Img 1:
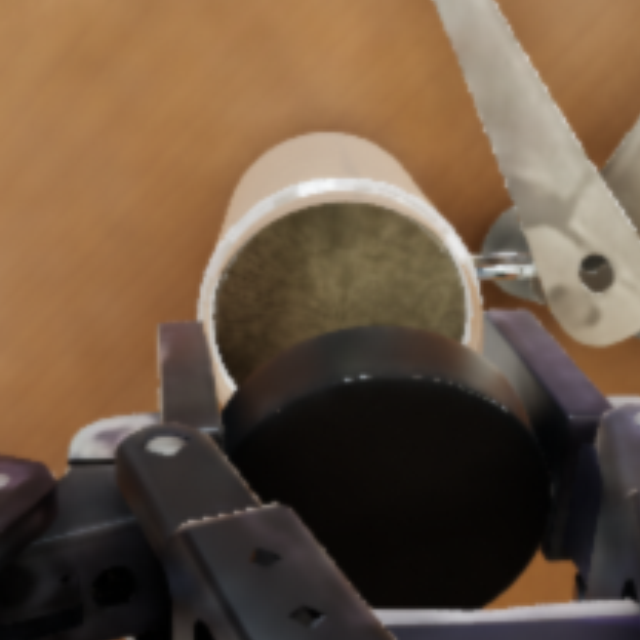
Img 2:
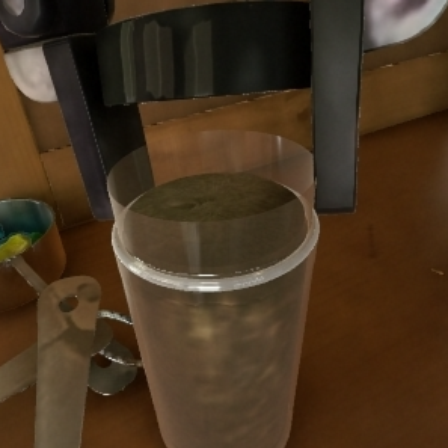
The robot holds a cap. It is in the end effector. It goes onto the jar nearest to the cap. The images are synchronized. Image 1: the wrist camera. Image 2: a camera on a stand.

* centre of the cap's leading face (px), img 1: [367, 463]
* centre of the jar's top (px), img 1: [339, 322]
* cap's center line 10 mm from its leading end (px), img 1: [377, 509]
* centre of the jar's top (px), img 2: [212, 211]
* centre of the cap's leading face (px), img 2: [211, 96]
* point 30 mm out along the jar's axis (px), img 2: [202, 48]
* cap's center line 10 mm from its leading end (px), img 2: [209, 42]
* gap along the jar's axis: 18.4 mm
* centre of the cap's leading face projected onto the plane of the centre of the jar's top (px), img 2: [215, 177]
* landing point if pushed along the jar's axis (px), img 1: [359, 418]
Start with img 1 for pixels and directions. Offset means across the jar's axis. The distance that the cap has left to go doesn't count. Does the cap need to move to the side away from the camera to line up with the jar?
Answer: No
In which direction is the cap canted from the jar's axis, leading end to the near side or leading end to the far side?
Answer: near side
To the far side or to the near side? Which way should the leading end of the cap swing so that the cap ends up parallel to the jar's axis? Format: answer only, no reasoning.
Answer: far side
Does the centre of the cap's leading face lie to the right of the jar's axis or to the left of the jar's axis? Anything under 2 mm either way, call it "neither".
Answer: neither
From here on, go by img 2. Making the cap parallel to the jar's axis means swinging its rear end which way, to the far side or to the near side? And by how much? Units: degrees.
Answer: near side, 14.9°
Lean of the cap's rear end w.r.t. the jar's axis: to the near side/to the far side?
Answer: far side
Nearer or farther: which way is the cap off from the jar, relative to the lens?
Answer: Farther
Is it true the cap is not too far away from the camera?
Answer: No
